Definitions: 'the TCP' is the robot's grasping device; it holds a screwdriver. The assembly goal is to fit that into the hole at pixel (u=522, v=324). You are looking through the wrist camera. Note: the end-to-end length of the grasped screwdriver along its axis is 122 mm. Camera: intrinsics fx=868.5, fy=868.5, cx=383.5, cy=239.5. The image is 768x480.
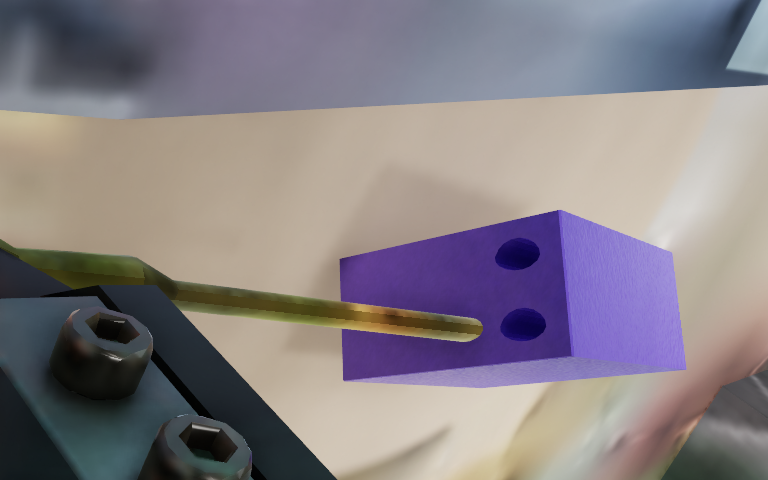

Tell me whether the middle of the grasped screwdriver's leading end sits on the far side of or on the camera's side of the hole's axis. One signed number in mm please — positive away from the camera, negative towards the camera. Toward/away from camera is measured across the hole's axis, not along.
-4
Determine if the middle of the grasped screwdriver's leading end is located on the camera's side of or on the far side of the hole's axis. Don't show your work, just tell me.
Camera's side
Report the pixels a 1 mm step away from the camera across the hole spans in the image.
5.3
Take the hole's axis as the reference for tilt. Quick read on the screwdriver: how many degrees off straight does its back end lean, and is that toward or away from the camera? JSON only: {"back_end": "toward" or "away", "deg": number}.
{"back_end": "away", "deg": 12}
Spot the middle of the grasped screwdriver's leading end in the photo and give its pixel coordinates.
(468,330)
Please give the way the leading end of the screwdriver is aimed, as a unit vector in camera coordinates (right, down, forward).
[0.78, 0.16, 0.61]
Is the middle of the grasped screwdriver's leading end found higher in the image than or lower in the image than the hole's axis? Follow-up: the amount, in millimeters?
Lower, 2 mm
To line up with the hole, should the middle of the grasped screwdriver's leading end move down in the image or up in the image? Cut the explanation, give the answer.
Up
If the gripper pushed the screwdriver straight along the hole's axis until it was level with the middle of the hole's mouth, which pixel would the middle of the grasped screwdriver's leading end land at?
(541,340)
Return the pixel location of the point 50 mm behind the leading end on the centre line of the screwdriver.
(136,287)
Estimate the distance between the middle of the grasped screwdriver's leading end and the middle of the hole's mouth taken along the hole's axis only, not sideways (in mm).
21 mm
